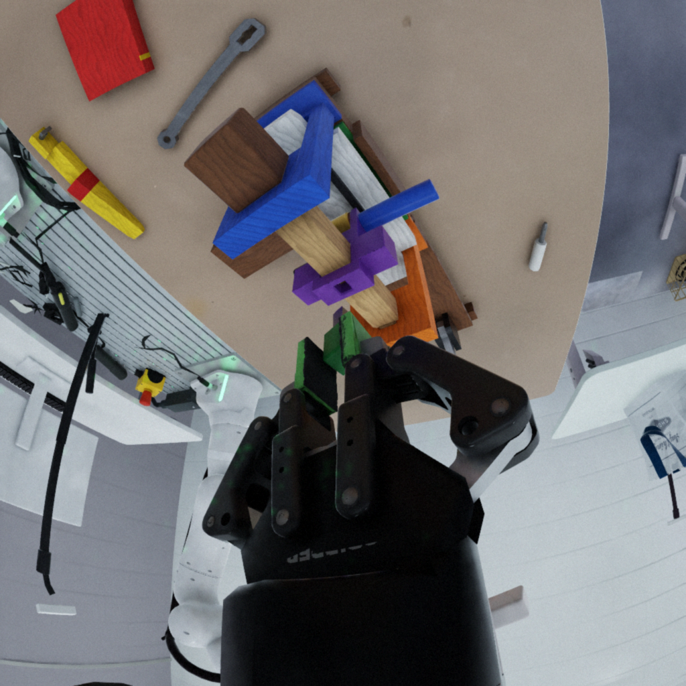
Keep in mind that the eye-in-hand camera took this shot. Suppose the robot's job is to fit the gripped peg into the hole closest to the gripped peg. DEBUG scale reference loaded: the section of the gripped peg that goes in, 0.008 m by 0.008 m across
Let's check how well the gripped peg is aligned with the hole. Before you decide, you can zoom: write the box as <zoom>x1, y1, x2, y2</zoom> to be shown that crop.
<zoom>290, 260, 390, 360</zoom>
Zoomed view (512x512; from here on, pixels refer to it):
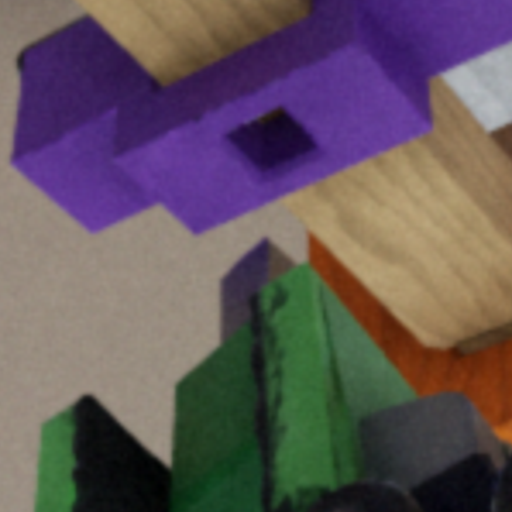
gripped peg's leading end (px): (265, 261)
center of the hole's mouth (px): (271, 145)
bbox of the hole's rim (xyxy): [218, 108, 323, 181]
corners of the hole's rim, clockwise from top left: (218, 138), (281, 108), (323, 152), (261, 181)
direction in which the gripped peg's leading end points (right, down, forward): [-0.02, -0.56, 0.83]
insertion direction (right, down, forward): [0.00, -0.83, 0.56]
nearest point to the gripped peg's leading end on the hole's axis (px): (271, 216)
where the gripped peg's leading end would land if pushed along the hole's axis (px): (265, 190)
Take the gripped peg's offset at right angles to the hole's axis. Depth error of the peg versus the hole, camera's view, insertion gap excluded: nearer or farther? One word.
farther
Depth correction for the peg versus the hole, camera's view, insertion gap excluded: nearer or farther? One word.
nearer
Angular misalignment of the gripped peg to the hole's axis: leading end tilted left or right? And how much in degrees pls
1° left
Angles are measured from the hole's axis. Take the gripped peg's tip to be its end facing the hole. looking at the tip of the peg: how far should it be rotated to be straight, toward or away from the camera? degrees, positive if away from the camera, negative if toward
-22°
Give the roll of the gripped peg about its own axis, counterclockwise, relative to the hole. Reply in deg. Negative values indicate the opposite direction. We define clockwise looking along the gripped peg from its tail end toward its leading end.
11
